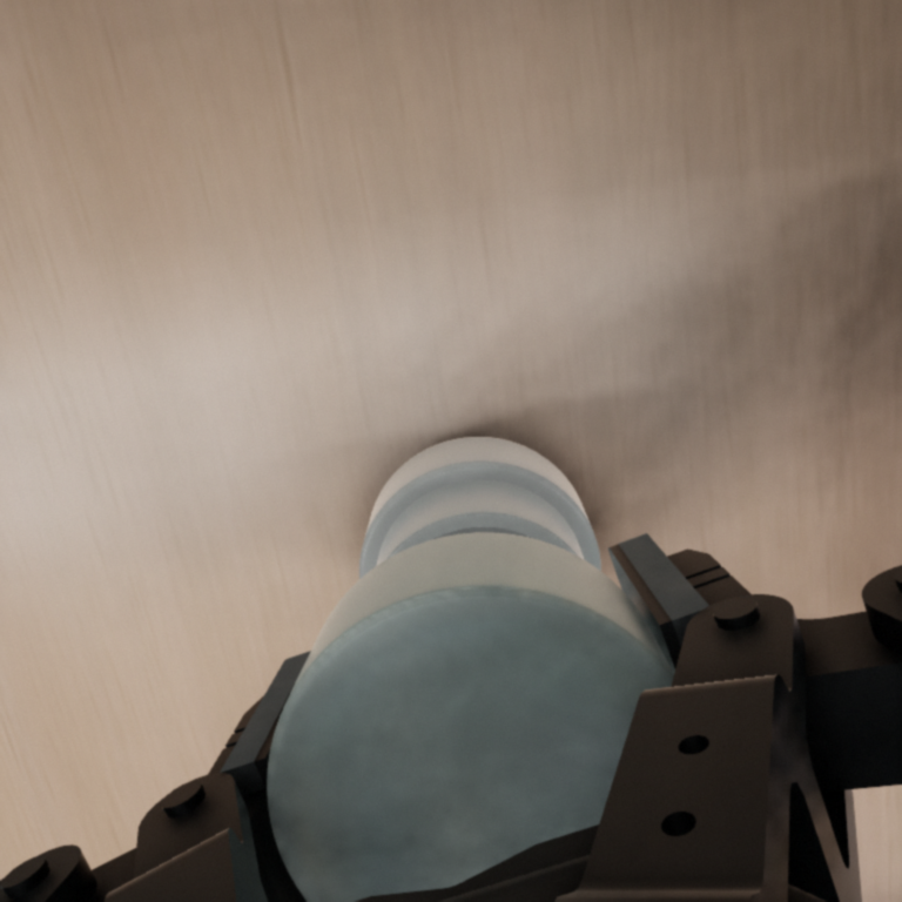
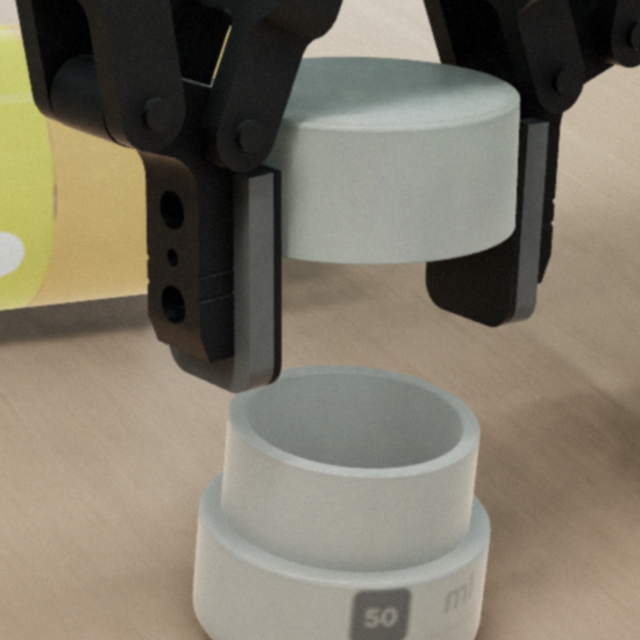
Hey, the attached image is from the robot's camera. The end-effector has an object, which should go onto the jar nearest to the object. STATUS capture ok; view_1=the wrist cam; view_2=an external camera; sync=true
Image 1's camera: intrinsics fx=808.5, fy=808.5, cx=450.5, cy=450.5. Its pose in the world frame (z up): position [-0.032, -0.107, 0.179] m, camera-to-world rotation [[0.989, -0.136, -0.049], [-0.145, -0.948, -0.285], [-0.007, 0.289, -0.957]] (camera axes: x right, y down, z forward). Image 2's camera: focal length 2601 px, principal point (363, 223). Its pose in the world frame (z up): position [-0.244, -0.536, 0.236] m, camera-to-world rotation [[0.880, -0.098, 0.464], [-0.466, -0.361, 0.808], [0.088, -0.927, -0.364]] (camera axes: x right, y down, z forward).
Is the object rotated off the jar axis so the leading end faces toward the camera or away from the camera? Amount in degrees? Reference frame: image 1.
away, 7 degrees
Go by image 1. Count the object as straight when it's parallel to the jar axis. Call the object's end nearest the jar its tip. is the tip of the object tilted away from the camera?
yes
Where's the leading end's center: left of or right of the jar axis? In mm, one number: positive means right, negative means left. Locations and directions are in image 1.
-0.4
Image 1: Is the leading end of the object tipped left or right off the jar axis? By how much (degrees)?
right, 1 degree
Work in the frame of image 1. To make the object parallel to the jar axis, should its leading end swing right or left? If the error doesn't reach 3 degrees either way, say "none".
none
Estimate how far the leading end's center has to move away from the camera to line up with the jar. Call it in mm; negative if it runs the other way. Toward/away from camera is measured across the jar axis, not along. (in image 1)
+4.9
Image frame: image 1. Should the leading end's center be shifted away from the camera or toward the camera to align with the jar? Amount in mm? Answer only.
away, 4.9 mm
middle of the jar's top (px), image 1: (482, 620)
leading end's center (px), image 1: (485, 706)
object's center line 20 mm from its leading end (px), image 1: (486, 786)
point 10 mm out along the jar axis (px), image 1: (484, 647)
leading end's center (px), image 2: (358, 220)
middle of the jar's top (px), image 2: (354, 417)
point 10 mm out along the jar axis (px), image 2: (359, 365)
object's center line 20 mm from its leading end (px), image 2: (361, 106)
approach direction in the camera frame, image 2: [-0.09, 0.93, 0.36]
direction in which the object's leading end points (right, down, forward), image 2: [-0.02, 0.96, 0.27]
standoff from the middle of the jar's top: 35.0 mm
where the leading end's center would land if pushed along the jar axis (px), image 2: (341, 405)
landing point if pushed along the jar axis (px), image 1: (479, 597)
